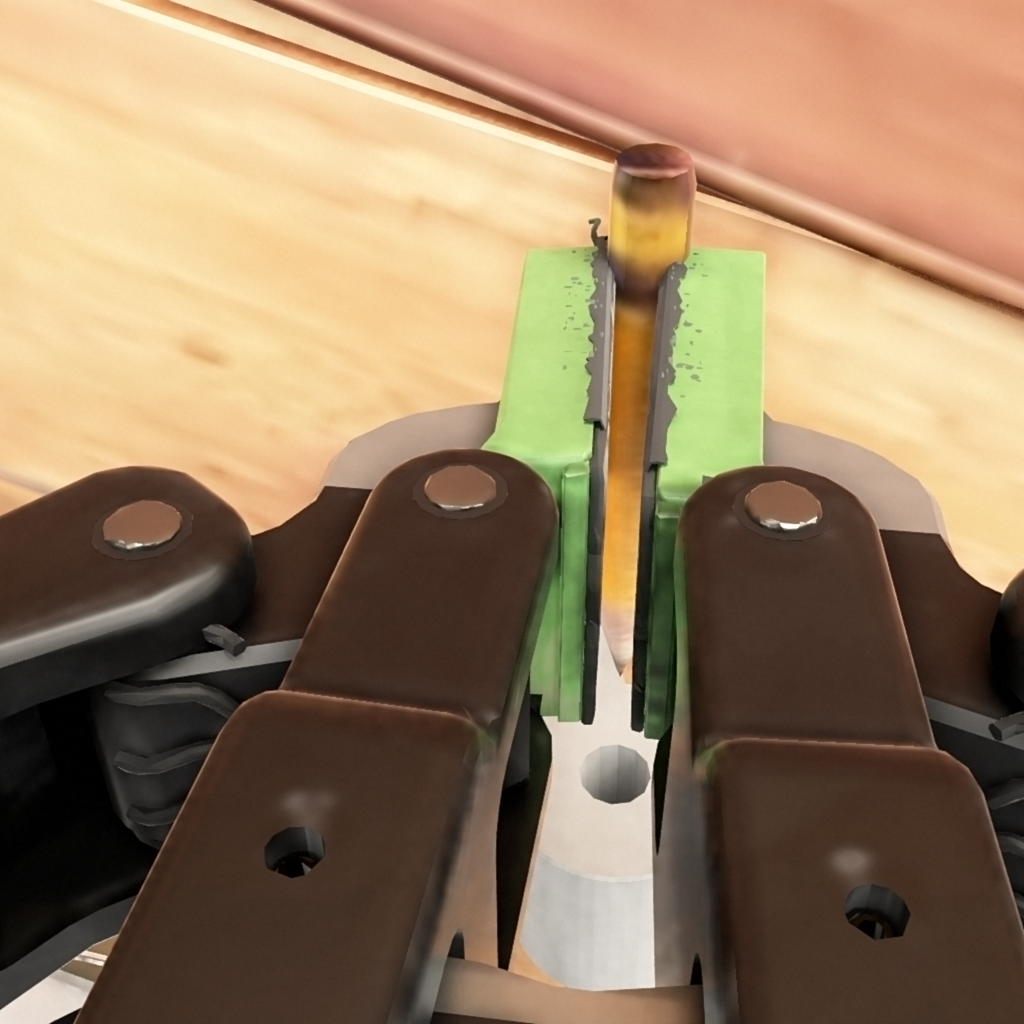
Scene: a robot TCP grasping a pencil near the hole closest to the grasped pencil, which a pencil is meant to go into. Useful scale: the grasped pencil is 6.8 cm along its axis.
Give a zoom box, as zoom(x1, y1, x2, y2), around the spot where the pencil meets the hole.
zoom(440, 470, 800, 830)
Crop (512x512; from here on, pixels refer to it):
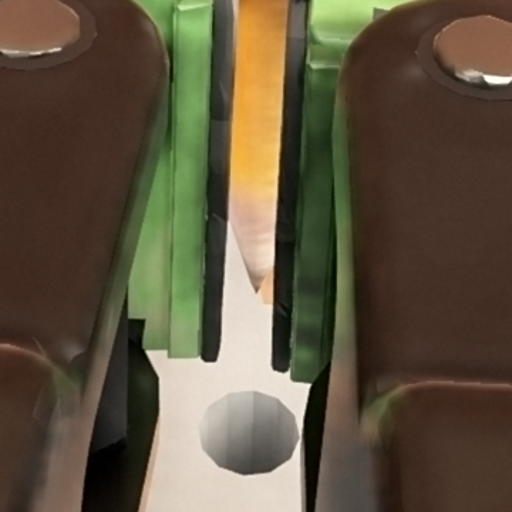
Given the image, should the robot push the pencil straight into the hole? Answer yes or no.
No. Shift the pencil 7.4 mm nearer to the camera. Then slide it straight in.
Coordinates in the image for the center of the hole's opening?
(248, 432)
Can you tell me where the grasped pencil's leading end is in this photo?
(256, 294)
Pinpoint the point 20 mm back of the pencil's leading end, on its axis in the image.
(266, 130)
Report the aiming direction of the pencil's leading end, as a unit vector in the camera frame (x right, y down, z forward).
[0.02, 0.73, 0.69]
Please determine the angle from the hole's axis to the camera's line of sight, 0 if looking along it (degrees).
34
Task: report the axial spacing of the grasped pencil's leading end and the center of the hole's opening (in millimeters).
9.6
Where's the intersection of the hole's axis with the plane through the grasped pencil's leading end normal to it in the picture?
(251, 365)
